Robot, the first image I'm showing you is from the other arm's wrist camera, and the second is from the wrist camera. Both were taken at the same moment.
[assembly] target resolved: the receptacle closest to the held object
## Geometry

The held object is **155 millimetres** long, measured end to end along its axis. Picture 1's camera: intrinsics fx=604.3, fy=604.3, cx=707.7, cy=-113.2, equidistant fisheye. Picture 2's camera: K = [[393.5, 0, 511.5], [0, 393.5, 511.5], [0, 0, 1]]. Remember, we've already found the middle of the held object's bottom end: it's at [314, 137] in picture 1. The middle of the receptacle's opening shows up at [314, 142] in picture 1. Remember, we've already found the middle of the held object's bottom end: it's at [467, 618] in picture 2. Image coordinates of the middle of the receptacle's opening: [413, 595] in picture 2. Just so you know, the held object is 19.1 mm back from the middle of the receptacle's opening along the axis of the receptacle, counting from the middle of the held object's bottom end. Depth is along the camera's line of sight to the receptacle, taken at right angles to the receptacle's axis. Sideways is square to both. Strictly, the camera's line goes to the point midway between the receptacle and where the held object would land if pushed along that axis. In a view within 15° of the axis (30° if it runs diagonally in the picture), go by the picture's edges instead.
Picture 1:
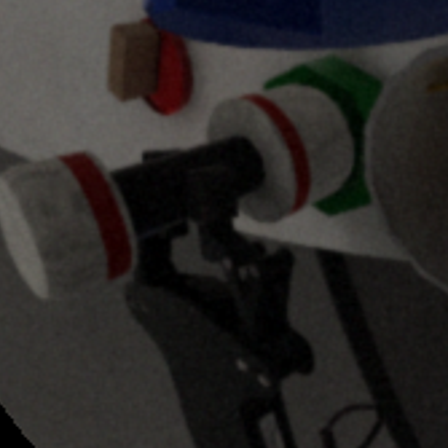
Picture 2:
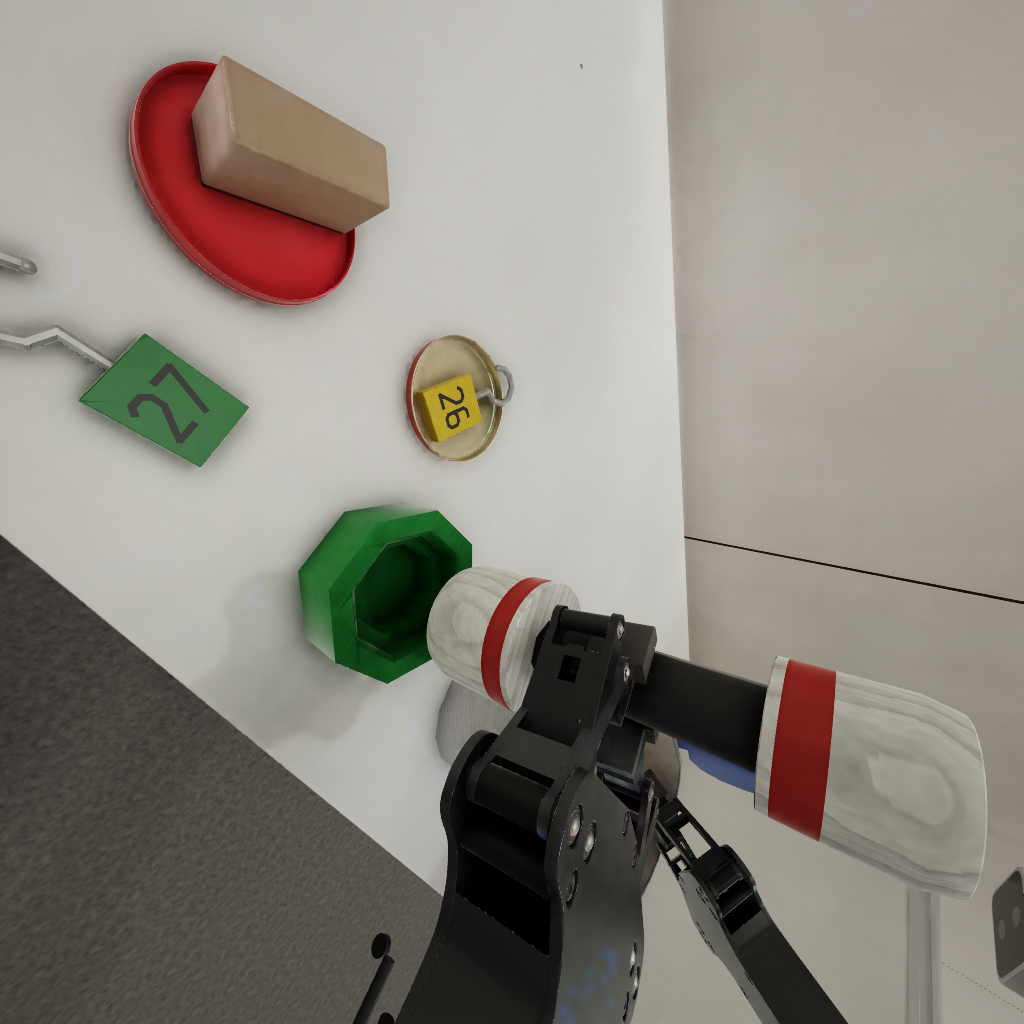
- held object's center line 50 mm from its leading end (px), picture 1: [239, 165]
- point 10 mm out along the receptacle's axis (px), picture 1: [302, 148]
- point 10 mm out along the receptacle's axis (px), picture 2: [427, 602]
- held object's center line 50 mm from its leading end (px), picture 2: [557, 651]
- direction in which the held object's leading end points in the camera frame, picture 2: [-0.77, -0.09, 0.63]
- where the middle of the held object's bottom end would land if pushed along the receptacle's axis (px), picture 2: [441, 606]
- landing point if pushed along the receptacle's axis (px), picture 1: [336, 126]

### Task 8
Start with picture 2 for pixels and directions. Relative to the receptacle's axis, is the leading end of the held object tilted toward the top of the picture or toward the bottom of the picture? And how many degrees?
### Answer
down, 4 degrees

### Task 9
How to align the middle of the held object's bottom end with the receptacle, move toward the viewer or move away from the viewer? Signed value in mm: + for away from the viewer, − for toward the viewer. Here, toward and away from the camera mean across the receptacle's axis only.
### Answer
-19.6

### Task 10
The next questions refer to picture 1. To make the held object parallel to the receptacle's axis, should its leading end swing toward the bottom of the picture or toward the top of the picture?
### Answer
up

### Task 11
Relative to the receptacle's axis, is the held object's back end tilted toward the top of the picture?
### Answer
yes

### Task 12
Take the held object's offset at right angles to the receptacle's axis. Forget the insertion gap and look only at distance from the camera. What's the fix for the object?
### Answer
Move it away from the camera.

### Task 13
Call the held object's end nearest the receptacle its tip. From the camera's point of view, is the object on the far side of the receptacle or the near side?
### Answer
The near side
